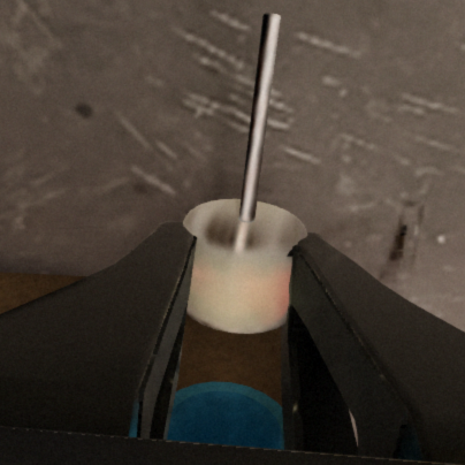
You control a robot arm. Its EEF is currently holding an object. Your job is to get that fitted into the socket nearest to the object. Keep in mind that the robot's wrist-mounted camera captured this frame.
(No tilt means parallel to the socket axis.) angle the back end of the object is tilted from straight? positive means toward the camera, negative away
-7°

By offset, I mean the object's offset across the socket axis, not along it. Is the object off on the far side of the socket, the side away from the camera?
Yes

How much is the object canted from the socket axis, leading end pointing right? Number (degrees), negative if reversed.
0
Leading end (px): [236, 305]
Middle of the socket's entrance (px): [223, 432]
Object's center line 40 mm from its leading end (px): [266, 62]
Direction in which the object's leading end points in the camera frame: [-0.12, 0.95, 0.30]
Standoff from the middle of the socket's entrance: 25 mm
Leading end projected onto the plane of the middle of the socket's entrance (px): [221, 424]
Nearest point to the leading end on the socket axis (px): [238, 312]
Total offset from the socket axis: 2 mm
